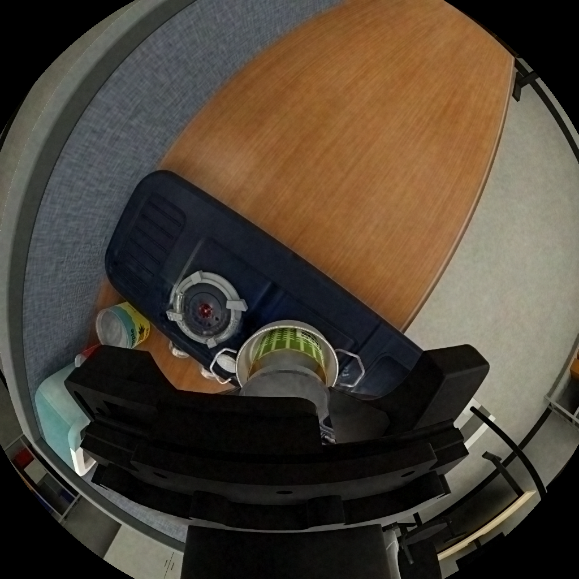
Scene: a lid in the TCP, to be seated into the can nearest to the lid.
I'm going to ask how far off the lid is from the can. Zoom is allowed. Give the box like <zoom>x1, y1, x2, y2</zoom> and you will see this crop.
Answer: <zoom>220, 310, 350, 440</zoom>
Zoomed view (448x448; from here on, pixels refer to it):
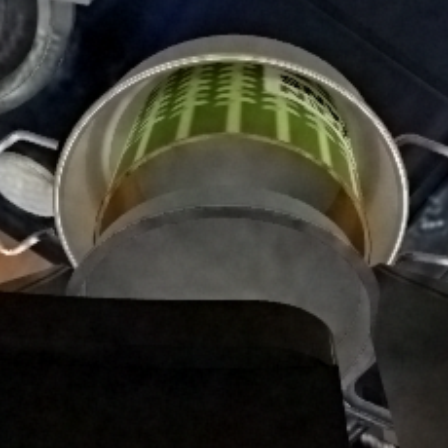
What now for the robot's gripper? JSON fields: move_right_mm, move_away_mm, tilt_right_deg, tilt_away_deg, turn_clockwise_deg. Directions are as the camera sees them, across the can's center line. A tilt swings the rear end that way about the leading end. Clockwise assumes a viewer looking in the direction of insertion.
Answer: {"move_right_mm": 1.2, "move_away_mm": -0.2, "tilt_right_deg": -3, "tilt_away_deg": -5, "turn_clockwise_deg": 0}
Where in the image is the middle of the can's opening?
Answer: [231, 256]
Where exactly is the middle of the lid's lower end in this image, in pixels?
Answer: [223, 297]
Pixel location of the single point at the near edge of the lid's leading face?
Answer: [231, 183]
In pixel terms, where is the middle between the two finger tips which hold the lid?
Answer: [216, 284]
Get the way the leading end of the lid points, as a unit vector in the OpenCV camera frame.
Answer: [-0.03, -0.26, 0.96]
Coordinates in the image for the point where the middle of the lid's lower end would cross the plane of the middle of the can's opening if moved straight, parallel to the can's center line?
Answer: [226, 256]
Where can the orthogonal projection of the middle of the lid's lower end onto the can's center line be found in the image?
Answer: [228, 296]
